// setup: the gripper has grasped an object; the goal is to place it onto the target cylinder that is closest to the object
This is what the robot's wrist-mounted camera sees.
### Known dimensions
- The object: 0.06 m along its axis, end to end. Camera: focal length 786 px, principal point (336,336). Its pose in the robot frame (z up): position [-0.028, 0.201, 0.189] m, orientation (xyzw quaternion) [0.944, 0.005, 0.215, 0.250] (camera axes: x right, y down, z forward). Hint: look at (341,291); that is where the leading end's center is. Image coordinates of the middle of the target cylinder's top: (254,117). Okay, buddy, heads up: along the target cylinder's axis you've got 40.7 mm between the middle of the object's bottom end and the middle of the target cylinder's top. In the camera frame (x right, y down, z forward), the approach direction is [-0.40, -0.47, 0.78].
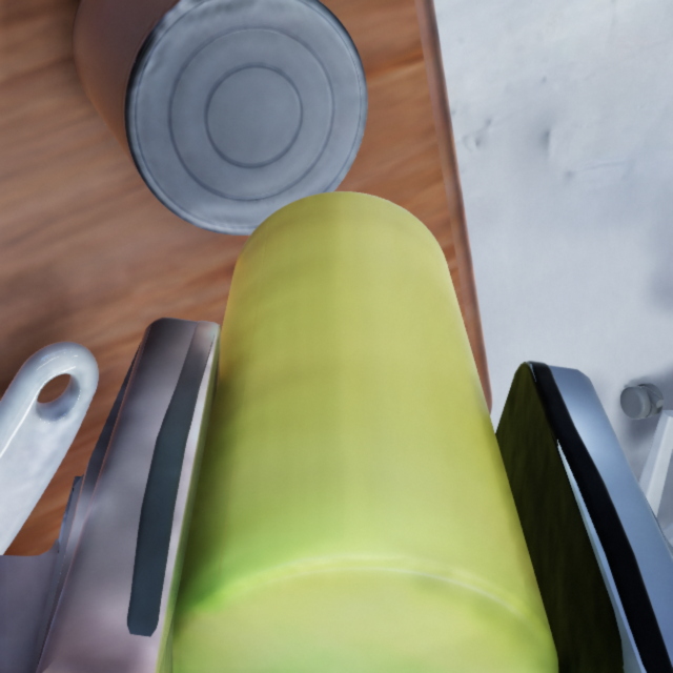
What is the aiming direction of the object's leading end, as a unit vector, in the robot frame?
[0.39, 0.07, -0.92]
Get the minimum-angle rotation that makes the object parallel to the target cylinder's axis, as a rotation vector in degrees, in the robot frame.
[-4, 23, 0]
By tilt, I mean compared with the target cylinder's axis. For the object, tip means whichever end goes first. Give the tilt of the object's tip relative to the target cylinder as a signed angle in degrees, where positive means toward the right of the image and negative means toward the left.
+23.1°
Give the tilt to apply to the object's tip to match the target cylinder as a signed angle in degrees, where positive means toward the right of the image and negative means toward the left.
-23.1°
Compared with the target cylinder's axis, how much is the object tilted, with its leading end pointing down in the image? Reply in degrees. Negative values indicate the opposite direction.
-1.4
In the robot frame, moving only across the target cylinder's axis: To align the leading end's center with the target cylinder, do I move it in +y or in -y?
+y
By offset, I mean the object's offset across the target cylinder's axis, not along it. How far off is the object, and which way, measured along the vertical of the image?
13.1 mm toward the bottom
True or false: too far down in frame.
True
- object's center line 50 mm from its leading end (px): (351,585)
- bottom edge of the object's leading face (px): (340,378)
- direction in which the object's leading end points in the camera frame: [-0.01, -0.54, 0.84]
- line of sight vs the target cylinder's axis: 23.5°
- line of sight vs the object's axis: 29.4°
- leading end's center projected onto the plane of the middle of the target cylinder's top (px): (247,192)
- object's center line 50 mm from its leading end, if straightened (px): (575,537)
